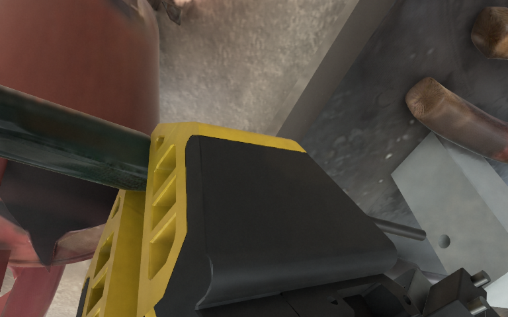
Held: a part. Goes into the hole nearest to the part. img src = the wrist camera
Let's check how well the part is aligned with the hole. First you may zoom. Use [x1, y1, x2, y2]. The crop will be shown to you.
[360, 180, 480, 300]
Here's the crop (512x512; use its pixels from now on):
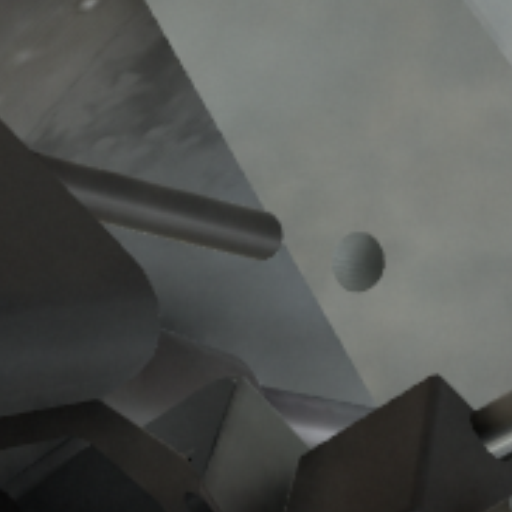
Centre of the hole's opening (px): (357, 261)
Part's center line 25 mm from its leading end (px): (87, 186)
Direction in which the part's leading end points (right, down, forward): [0.84, 0.27, 0.46]
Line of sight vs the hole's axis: 39 deg
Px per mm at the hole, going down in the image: 10.0
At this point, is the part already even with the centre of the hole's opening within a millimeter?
No
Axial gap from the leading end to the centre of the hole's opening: 11.5 mm
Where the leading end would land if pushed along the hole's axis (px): (345, 252)
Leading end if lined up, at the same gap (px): (278, 246)
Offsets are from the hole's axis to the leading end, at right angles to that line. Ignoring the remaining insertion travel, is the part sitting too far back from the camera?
Yes.
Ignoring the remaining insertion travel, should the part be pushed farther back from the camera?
No.
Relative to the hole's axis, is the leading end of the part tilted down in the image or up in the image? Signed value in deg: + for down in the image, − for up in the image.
3
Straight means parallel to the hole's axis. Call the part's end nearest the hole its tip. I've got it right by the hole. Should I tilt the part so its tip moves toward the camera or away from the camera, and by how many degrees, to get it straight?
Tip toward the camera, 2°
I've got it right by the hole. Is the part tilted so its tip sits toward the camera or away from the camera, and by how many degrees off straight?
Tip away from the camera, 2°
